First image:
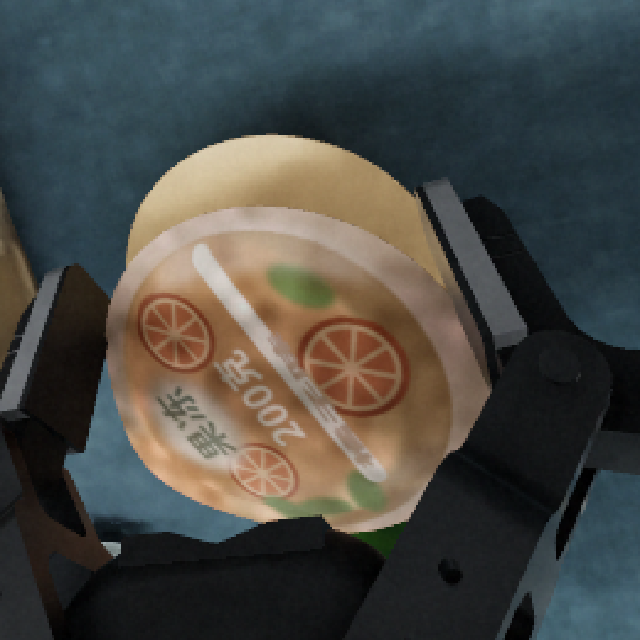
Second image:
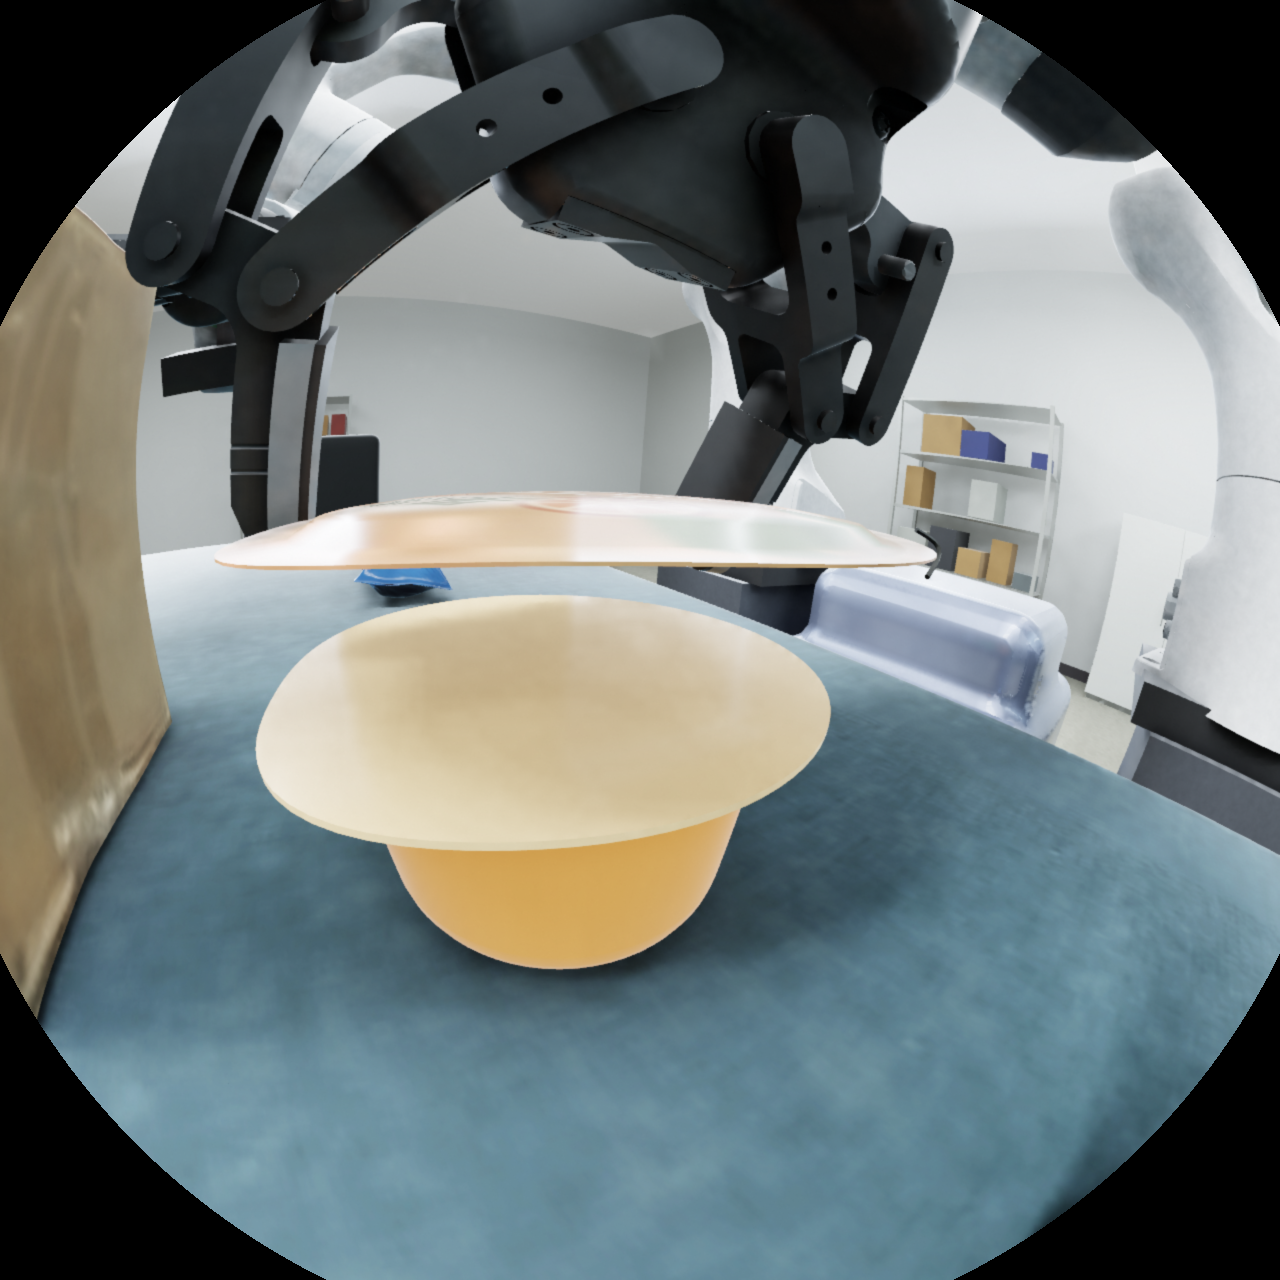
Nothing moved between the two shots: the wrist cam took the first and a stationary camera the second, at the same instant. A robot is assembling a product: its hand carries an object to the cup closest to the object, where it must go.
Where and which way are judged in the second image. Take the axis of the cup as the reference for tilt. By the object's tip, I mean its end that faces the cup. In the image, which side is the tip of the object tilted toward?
Right
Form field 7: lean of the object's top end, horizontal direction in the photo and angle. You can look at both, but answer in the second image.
Left, 2°
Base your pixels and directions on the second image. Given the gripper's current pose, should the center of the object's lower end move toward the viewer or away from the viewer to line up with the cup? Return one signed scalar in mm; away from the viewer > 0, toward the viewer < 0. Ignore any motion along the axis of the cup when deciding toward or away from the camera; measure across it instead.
+7.1
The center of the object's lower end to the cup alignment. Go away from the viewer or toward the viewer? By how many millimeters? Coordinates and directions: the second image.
Away, 7.1 mm
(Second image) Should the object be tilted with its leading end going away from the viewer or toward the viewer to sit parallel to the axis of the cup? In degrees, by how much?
0°
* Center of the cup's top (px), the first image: [273, 301]
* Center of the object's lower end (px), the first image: [272, 390]
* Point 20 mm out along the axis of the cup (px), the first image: [257, 347]
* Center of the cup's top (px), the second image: [546, 660]
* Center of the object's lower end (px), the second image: [588, 513]
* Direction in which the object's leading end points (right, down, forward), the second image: [-0.05, 0.95, 0.31]
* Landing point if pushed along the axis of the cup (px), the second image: [581, 677]
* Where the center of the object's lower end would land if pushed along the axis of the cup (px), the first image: [289, 327]
